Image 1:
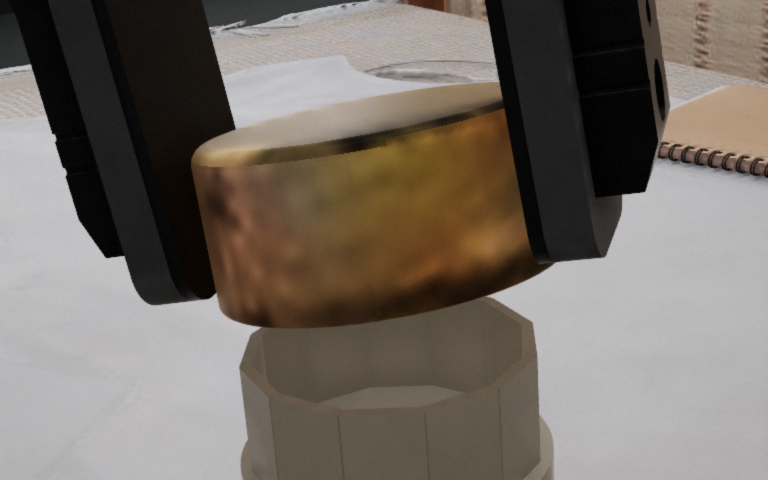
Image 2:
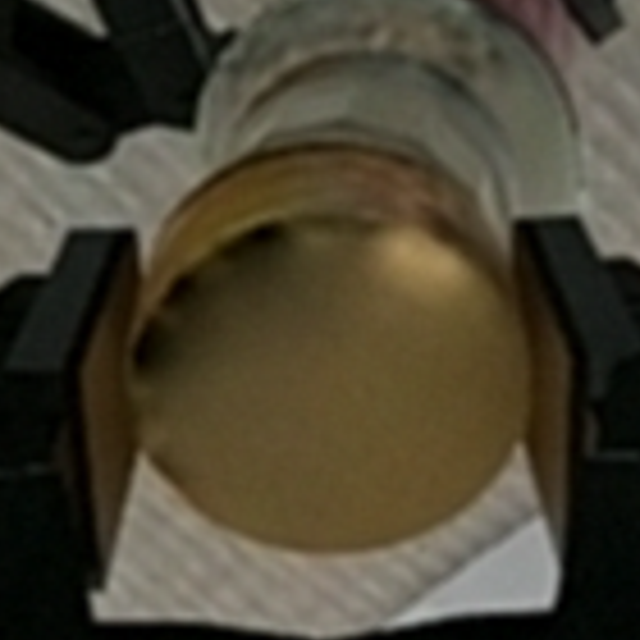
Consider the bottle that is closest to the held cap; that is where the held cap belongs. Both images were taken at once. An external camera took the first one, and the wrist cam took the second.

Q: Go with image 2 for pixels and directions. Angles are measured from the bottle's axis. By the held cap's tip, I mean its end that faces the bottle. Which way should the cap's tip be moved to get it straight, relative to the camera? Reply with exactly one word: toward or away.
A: away

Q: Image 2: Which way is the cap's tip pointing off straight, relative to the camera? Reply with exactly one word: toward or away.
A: toward

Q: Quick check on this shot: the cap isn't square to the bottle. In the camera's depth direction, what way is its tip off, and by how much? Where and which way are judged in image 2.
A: Toward the camera, 3°

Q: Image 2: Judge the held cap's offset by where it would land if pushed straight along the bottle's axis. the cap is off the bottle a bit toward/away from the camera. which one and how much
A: away, 2 mm

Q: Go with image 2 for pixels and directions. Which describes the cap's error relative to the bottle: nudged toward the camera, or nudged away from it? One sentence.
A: It's nudged away from the camera.

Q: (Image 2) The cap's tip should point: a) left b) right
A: b

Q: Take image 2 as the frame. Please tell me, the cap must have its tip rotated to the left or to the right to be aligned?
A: To the right.
